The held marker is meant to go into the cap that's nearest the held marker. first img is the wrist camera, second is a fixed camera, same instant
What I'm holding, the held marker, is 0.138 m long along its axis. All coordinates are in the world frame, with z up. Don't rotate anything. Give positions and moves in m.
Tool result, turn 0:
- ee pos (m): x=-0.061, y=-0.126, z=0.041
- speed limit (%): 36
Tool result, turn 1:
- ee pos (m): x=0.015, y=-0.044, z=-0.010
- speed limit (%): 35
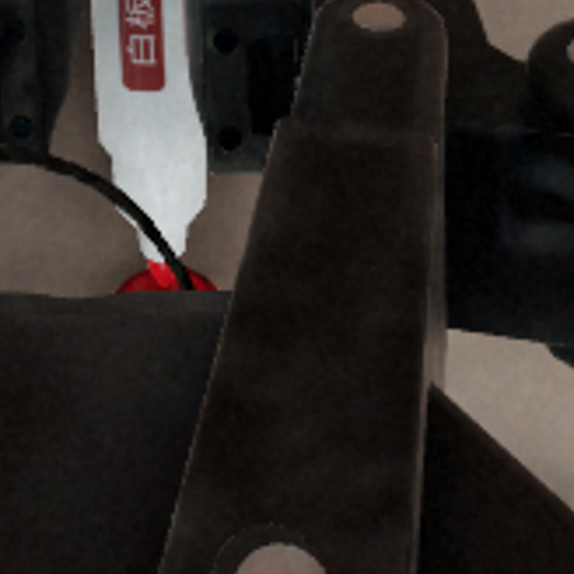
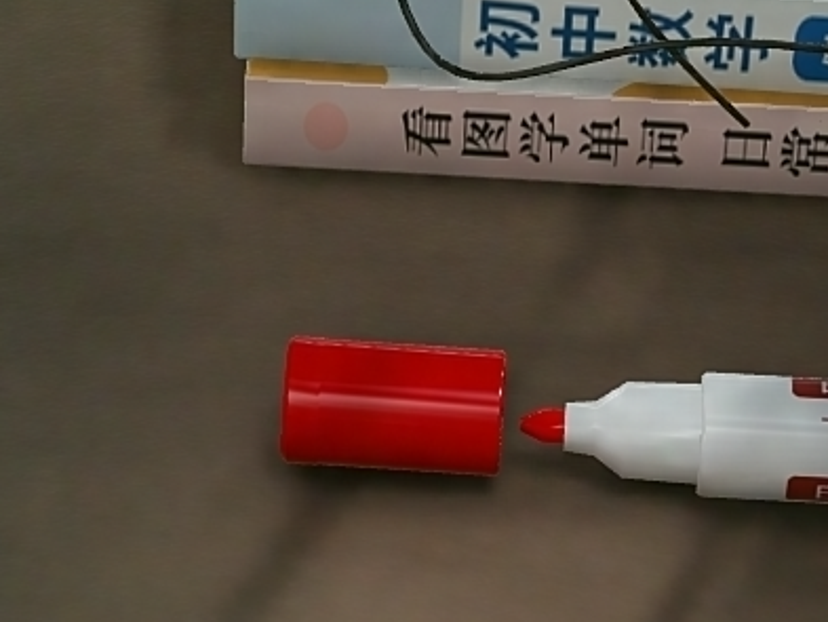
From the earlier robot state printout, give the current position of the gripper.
x=0.015, y=-0.044, z=-0.010
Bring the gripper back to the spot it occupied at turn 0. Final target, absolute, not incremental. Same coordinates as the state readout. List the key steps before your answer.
Now at x=0.015, y=-0.044, z=-0.010
Move by x=-0.076, y=-0.082, z=0.051
x: 0.015 - 0.076 = -0.061
y: -0.044 - 0.082 = -0.126
z: -0.010 + 0.051 = 0.041
Answer: x=-0.061, y=-0.126, z=0.041
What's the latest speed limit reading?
35%
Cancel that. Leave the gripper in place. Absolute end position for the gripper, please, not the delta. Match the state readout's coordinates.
x=0.015, y=-0.044, z=-0.010
